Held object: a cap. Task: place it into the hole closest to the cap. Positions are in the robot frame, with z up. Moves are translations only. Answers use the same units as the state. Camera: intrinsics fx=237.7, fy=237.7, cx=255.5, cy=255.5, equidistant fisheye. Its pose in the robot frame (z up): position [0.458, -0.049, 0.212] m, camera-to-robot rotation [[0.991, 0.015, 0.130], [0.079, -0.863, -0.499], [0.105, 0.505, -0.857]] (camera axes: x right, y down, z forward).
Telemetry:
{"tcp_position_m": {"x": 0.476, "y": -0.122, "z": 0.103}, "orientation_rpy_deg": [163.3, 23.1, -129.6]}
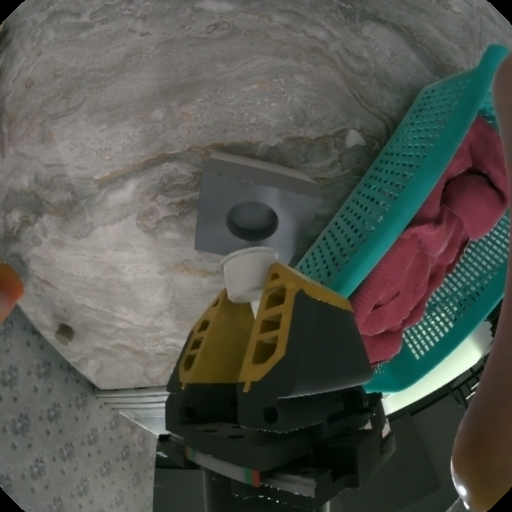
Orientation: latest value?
[163.3, 23.1, -129.6]

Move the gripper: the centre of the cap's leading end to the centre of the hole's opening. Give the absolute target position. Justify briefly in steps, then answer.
Now at {"x": 0.476, "y": -0.122, "z": 0.103}
Move by {"x": 0.005, "y": 0.006, "z": -0.039}
x: 0.476 + 0.005 = 0.481
y: -0.122 + 0.006 = -0.116
z: 0.103 - 0.039 = 0.064
Answer: {"x": 0.481, "y": -0.116, "z": 0.064}

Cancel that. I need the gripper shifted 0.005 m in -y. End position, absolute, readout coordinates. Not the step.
{"x": 0.476, "y": -0.127, "z": 0.103}
